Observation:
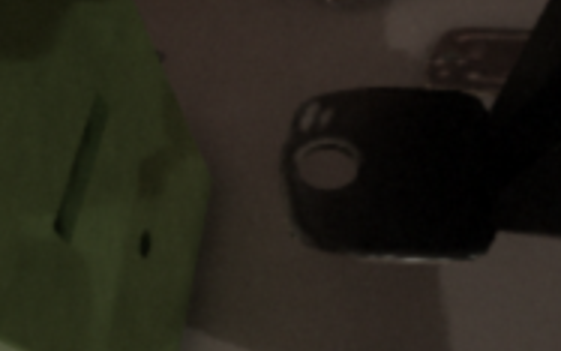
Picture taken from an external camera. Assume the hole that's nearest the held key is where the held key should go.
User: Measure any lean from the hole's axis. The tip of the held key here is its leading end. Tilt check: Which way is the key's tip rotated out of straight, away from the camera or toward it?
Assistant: The tip is rotated 5° toward the camera.
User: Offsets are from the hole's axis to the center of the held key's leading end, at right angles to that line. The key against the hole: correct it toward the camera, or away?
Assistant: toward the camera
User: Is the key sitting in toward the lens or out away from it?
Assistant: out
